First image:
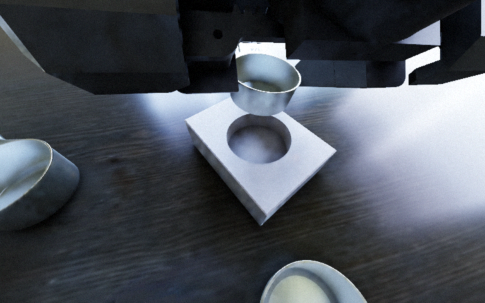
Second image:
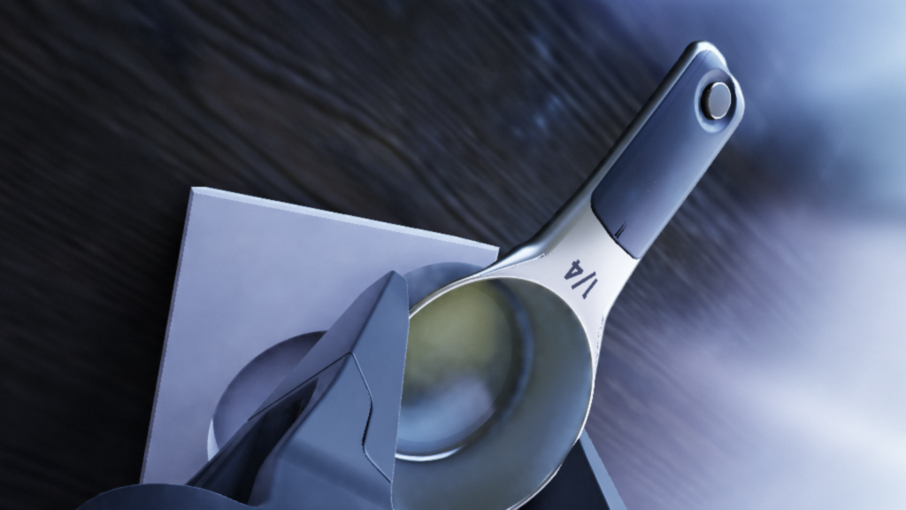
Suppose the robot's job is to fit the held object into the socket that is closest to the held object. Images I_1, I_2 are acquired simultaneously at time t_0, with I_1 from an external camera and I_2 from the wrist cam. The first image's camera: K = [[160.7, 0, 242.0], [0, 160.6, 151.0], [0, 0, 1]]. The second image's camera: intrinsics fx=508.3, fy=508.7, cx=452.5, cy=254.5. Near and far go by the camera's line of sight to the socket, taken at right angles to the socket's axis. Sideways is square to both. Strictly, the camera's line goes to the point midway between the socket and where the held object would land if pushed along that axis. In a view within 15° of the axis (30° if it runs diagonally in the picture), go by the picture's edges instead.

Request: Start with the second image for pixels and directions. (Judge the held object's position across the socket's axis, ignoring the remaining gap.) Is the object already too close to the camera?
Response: Yes

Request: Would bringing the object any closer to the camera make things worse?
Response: Yes

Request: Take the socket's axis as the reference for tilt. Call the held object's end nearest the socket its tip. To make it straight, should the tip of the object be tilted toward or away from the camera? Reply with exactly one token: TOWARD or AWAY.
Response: AWAY

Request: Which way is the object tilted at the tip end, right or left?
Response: Left

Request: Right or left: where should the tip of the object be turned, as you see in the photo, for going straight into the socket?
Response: right
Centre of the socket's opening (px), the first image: (258,135)
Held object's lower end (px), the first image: (258,97)
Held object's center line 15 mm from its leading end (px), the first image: (262,82)
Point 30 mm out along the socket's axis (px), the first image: (262,109)
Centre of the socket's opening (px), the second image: (324,433)
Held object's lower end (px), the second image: (439,362)
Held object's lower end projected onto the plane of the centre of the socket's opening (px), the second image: (423,347)
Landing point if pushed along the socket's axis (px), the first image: (257,108)

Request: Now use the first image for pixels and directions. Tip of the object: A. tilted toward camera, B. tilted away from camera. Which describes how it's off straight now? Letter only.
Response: A

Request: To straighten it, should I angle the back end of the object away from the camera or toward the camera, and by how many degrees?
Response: Toward the camera, 2.1 degrees

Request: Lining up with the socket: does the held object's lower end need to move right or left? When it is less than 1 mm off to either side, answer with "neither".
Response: Right

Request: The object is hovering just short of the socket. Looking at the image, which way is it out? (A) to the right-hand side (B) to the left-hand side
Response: B
